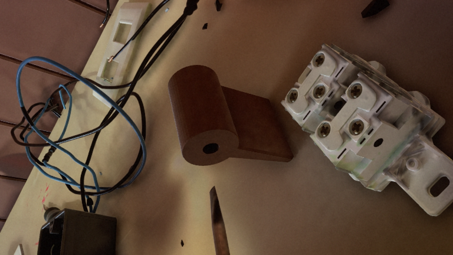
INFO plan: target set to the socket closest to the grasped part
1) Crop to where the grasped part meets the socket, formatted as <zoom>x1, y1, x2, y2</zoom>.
<zoom>100, 55, 300, 255</zoom>
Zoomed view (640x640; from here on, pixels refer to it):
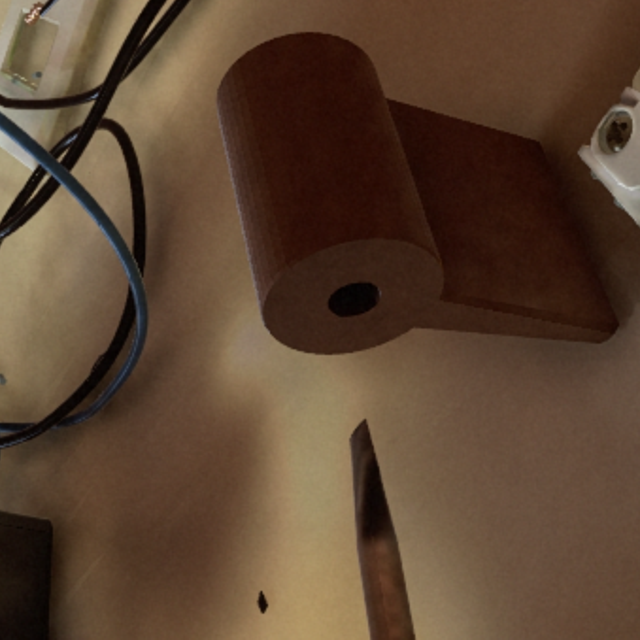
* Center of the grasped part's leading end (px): (358, 429)
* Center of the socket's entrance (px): (354, 299)
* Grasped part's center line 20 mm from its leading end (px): (378, 551)
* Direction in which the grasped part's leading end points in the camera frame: [-0.15, -0.57, 0.81]
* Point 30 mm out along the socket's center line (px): (404, 482)

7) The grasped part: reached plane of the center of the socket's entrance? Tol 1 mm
No
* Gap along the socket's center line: 0.0241 m
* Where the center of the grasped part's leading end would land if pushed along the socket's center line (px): (320, 282)
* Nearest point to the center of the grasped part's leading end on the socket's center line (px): (394, 443)

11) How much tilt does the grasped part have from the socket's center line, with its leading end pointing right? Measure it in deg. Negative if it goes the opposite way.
3

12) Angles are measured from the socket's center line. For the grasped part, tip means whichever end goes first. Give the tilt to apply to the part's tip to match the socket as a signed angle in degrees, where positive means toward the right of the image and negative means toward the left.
-3°

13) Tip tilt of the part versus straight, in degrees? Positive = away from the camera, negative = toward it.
+15°

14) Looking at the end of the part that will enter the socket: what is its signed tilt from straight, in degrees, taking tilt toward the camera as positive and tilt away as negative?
-15°

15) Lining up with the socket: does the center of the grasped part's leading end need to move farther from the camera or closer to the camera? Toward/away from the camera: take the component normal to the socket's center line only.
Farther

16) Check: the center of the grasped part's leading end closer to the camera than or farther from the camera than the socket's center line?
Closer
